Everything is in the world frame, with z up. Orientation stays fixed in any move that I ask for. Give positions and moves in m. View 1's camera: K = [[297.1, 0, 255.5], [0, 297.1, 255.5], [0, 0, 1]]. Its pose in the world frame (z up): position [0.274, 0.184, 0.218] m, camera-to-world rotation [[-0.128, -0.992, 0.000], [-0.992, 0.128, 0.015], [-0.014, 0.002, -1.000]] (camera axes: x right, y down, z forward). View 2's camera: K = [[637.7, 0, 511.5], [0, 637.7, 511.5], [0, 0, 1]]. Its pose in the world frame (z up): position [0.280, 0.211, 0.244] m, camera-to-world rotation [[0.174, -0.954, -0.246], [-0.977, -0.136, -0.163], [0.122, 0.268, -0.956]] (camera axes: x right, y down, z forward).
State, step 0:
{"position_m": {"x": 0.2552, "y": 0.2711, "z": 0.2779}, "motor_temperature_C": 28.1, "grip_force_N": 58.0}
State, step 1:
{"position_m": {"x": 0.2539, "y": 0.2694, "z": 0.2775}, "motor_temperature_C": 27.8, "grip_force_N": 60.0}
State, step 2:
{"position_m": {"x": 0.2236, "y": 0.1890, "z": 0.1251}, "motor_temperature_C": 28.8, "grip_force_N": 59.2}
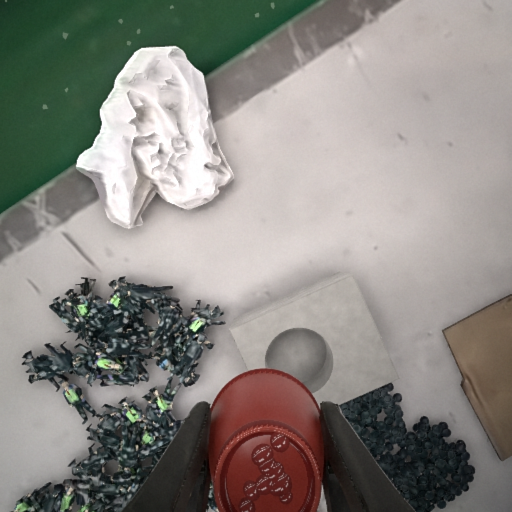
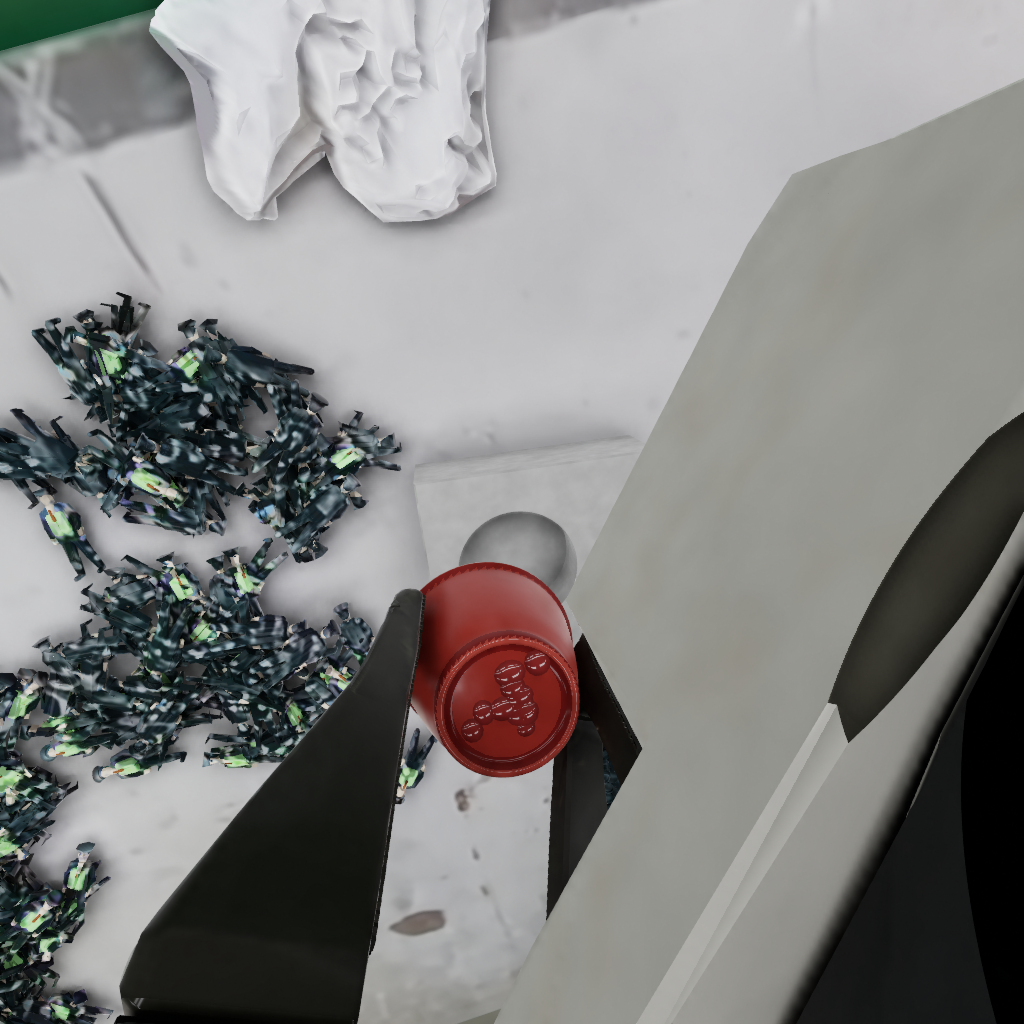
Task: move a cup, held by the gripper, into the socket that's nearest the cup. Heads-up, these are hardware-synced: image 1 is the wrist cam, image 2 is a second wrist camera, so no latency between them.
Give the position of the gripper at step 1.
{"x": 0.2539, "y": 0.2694, "z": 0.2775}
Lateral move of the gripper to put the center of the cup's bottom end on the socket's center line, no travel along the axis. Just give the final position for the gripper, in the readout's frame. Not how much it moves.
{"x": 0.2122, "y": 0.1677, "z": 0.1251}
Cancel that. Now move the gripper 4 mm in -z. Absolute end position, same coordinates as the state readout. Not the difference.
{"x": 0.2236, "y": 0.1890, "z": 0.1211}
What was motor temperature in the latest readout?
28.8 C
